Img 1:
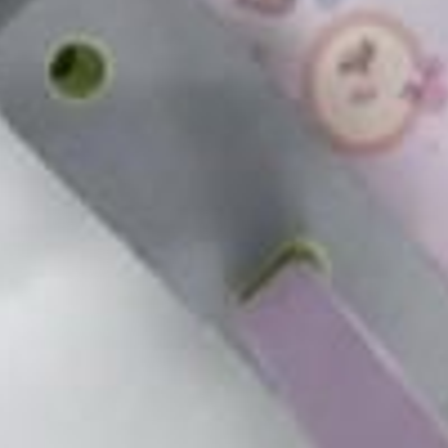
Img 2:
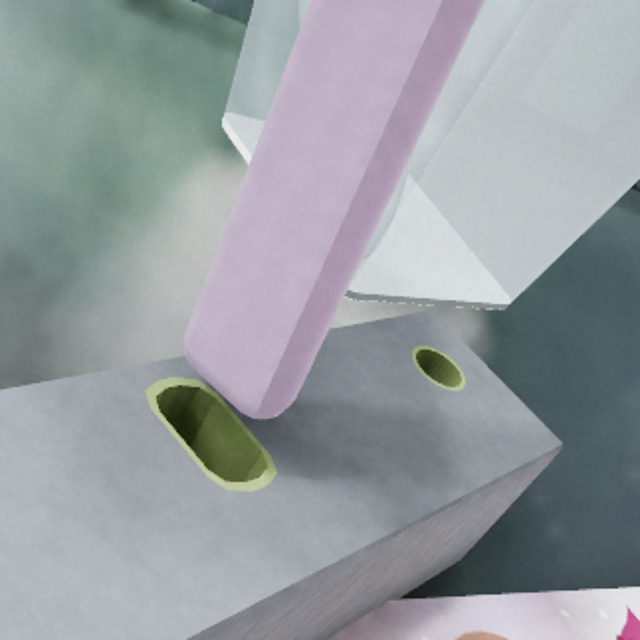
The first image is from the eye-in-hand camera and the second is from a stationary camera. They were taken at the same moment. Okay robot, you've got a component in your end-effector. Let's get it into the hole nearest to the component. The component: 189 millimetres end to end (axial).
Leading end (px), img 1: (276, 295)
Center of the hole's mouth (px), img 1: (281, 287)
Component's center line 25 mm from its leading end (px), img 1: (316, 351)
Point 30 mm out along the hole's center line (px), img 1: (353, 338)
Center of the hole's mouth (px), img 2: (212, 432)
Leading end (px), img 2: (231, 389)
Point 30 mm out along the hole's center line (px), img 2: (326, 229)
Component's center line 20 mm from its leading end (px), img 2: (292, 241)
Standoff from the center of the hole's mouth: 5 mm
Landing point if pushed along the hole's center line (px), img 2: (215, 417)
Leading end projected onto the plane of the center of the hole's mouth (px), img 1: (266, 287)

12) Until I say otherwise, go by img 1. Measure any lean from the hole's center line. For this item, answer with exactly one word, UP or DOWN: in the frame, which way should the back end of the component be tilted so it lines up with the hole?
UP

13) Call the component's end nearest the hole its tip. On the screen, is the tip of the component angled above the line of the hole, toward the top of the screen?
Yes

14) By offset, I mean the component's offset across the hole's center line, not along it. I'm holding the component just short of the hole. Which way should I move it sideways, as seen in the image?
Right.

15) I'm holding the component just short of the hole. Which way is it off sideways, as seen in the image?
Left.

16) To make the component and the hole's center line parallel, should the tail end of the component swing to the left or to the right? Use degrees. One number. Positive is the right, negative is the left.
7

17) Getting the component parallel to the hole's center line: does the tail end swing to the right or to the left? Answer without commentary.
Right

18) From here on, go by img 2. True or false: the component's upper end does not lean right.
true

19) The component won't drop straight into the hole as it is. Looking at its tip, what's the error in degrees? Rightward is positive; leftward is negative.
+6°
